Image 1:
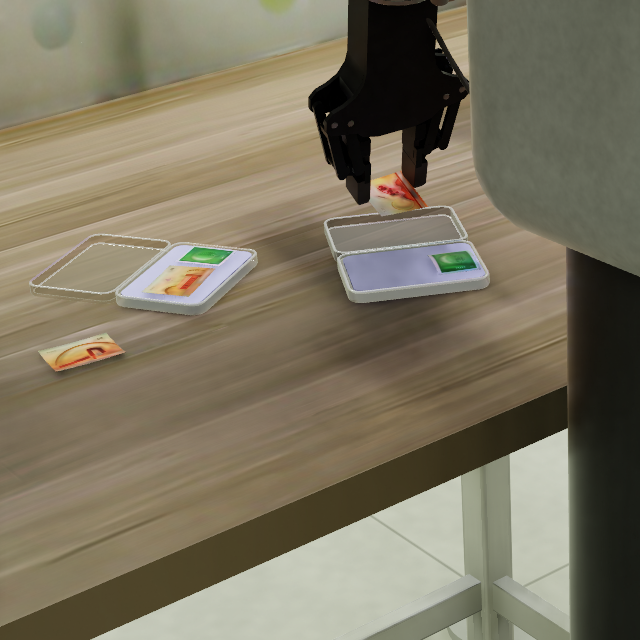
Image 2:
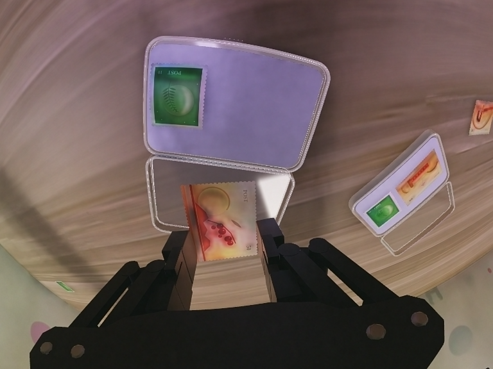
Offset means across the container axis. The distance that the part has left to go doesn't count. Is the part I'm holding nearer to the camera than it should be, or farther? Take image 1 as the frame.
It's farther than it should be.
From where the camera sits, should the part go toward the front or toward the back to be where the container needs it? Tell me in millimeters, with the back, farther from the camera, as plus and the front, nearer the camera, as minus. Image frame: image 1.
-12.9 mm
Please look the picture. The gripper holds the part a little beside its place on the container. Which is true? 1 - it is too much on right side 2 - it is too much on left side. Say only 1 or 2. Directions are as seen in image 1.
2
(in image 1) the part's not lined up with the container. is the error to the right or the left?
to the left
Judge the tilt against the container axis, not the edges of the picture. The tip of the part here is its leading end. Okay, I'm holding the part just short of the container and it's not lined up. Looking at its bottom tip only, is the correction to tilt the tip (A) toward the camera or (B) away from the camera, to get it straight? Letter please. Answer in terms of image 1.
A
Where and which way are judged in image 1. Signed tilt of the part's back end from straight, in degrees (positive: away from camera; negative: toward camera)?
-13°
